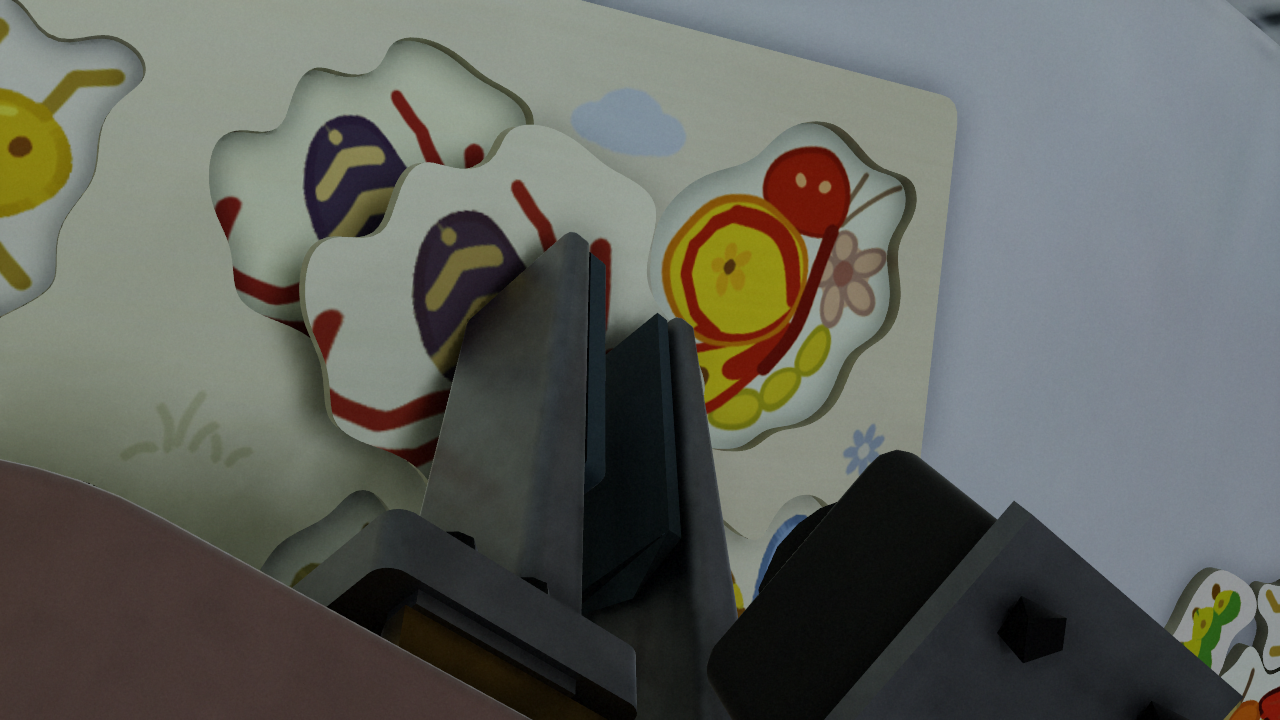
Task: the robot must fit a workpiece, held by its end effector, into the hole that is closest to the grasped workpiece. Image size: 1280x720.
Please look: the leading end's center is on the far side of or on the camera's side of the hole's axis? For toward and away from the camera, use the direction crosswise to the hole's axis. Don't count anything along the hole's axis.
far side
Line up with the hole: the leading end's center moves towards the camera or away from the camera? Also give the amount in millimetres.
7.7 mm towards
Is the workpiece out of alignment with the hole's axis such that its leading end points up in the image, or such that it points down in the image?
up
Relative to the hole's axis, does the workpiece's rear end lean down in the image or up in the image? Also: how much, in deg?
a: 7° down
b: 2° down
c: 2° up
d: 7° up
b
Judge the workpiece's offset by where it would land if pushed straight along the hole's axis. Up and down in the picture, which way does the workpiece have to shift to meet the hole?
Up
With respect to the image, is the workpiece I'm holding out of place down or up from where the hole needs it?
down
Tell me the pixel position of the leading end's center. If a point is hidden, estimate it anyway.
[510, 351]
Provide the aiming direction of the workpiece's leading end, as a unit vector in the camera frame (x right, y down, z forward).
[-0.47, -0.11, 0.87]
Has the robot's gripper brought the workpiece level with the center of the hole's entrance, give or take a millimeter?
no
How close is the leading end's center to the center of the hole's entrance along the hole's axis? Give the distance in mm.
28.5 mm
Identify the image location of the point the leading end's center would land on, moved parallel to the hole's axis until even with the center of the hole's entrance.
[446, 339]
